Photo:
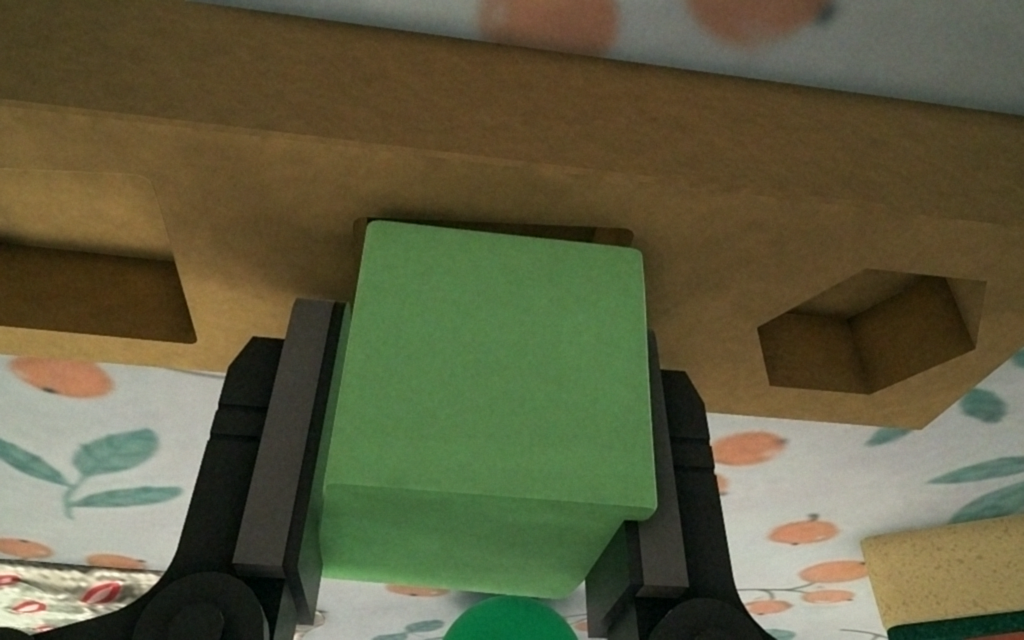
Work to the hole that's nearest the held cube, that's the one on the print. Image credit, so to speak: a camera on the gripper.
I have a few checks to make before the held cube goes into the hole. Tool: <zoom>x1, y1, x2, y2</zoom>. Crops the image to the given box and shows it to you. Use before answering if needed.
<zoom>80, 10, 710, 640</zoom>
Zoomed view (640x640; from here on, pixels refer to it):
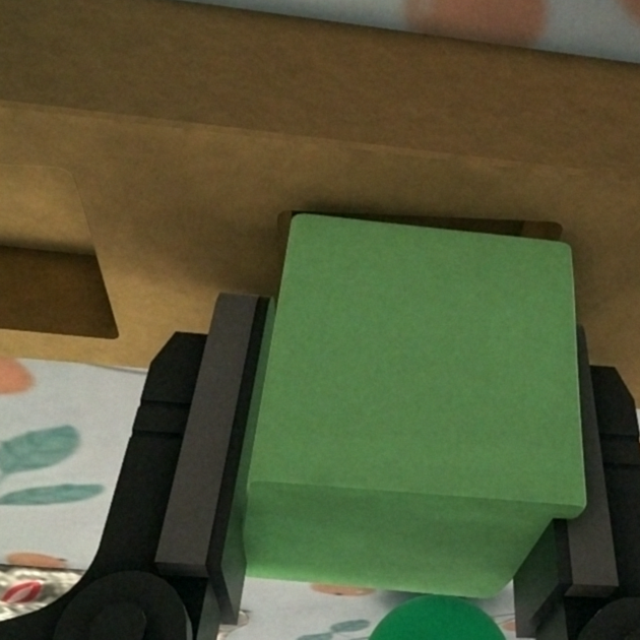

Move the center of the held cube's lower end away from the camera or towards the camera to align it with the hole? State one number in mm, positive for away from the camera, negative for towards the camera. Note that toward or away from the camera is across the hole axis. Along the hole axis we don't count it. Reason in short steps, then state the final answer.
Leading end at (409, 297), hole at (407, 295)
Gap along the axis ≈ 1.7 mm
Pushed straight in, it lands at (409, 288)
Its miss has a component of 6.9 px towards the camera
Scale that way ≈ 3.99 px/mm
Offset = 6.9 / 3.99 = 1.7 mm
Answer: 1.7

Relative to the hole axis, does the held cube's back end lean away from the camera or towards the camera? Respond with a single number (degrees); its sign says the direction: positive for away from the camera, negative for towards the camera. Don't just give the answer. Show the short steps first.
Leading end at (409, 297)
30 mm back along its center line: (401, 484)
If it were straight, that would be at (402, 483)
The difference has a component of 1.3 px away from the camera
At about 3.22 px/mm, that's 1.3 / 3.22 = 0.4 mm
Its back end leans asin(0.4 / 30) = 1° that way, so its leading end points towards the camera
Answer: 1

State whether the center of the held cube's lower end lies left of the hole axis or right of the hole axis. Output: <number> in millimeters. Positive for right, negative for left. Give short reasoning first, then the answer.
Leading end at (409, 297), hole at (407, 295)
Gap along the axis ≈ 1.7 mm
Pushed straight in, it lands at (409, 288)
Its miss has a component of 2.0 px right
Scale that way ≈ 6.54 px/mm
Offset = 2.0 / 6.54 = 0.3 mm
Answer: 0.3

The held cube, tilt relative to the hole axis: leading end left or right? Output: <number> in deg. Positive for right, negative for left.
0

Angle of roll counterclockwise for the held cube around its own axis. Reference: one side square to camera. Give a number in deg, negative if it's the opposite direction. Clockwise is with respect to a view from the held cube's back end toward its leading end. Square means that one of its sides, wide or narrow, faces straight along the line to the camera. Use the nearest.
-11

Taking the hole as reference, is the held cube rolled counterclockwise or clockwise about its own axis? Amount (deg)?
5° clockwise

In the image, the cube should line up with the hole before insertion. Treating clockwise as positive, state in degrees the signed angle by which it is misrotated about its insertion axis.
+5°

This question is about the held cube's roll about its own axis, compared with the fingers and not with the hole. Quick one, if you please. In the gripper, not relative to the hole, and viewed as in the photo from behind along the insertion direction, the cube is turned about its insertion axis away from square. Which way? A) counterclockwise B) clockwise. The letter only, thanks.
B

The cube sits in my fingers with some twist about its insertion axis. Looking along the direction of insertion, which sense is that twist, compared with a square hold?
Clockwise

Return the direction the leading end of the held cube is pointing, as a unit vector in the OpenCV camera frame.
[0.01, -0.82, 0.58]

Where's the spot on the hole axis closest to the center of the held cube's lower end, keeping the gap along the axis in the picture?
(406, 304)
